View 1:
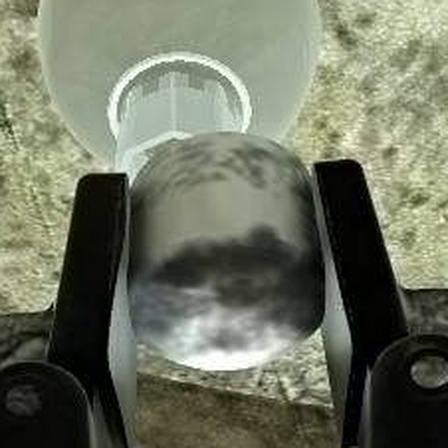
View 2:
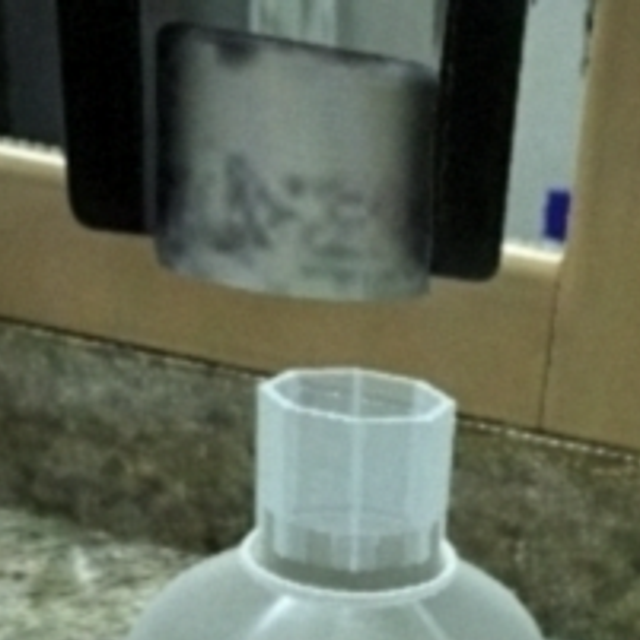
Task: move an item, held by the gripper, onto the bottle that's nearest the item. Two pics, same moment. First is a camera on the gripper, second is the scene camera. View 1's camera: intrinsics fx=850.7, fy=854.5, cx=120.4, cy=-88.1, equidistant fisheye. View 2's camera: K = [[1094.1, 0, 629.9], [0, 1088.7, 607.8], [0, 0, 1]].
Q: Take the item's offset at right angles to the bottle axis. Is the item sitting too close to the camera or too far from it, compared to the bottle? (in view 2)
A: Too close
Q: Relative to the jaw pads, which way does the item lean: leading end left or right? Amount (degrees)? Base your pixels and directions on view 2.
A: 0 degrees
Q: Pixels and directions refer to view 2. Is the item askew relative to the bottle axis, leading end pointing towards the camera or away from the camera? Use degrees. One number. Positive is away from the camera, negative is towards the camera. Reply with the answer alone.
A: -1
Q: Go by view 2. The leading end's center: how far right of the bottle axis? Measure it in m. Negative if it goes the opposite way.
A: -0.0073
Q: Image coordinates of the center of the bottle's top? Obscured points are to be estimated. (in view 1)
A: (179, 185)
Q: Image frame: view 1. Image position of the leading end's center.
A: (222, 206)
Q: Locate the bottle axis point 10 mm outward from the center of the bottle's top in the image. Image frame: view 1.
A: (179, 223)
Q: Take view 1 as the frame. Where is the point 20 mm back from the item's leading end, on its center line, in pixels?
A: (226, 302)
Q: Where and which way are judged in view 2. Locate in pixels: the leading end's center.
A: (298, 271)
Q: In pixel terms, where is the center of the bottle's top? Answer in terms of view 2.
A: (359, 392)
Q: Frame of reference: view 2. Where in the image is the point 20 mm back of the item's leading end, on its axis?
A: (304, 67)
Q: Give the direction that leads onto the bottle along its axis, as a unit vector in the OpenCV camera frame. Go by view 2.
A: [-0.16, 0.89, 0.43]
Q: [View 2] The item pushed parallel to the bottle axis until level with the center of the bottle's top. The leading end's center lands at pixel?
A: (294, 404)
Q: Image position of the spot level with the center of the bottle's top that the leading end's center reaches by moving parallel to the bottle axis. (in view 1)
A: (218, 148)
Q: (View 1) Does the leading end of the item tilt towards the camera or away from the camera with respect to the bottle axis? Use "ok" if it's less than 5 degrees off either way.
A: ok
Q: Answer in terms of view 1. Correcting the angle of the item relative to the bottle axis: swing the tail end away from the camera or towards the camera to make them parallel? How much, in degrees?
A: towards, 1 degree
